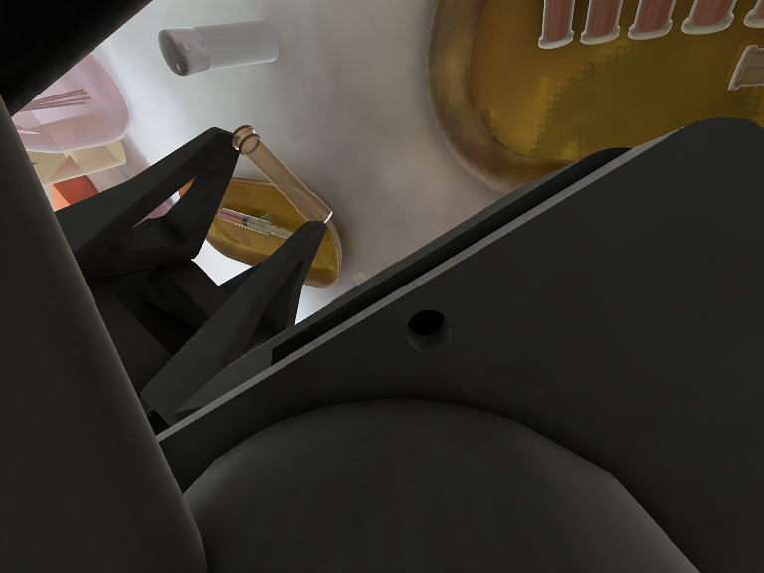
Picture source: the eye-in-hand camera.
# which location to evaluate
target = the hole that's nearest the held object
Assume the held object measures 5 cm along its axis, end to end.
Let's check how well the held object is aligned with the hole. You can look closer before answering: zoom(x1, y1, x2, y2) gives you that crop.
zoom(280, 180, 390, 290)
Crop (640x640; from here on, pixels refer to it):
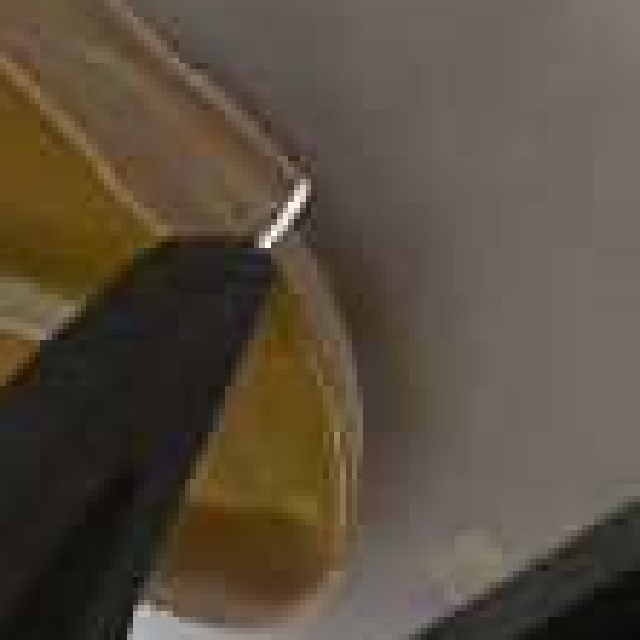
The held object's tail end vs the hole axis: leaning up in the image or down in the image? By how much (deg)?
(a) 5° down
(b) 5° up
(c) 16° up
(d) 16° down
d
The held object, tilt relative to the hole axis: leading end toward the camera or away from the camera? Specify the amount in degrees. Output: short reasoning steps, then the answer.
If it were straight, the held object would be seen about 87° from end-on
It's seen about 91° from end-on
Its tail end leans 91 - 87 = 4° away from the camera, so its leading end points toward the camera
So: toward, 4°
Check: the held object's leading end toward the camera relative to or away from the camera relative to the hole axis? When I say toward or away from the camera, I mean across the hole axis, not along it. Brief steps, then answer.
Leading end at [451, 542], hole at [253, 230]
Gap along the axis ≈ 22.0 mm
Pushed straight in, it lands at [214, 323]
Its miss has a component of 34.0 px away from the camera
Scale that way ≈ 3.58 px/mm
Offset = 34.0 / 3.58 = 9.5 mm
So: away
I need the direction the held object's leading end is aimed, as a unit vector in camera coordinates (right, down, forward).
[-0.52, -0.85, -0.09]
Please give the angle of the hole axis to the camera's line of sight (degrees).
76°
